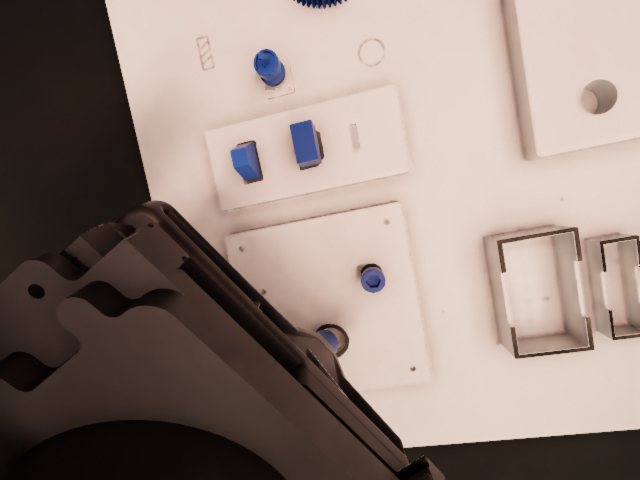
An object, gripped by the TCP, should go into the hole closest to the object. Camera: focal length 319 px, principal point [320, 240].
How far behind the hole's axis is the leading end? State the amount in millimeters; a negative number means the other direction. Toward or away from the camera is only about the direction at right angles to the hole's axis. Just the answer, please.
-0.7

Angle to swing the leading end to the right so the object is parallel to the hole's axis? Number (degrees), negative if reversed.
-8

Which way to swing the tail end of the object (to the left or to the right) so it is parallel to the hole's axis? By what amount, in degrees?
Right, 8 degrees

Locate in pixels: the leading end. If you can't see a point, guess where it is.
[324, 343]

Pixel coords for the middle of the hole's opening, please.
[331, 341]

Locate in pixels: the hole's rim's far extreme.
[328, 353]

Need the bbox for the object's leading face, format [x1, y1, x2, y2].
[311, 329, 338, 356]

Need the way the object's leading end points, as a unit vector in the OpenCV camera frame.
[0.23, 0.04, 0.97]

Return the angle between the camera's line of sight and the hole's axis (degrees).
24 degrees

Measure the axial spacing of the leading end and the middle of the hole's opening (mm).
6.9 mm

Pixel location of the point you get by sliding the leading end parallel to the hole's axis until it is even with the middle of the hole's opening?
[326, 338]
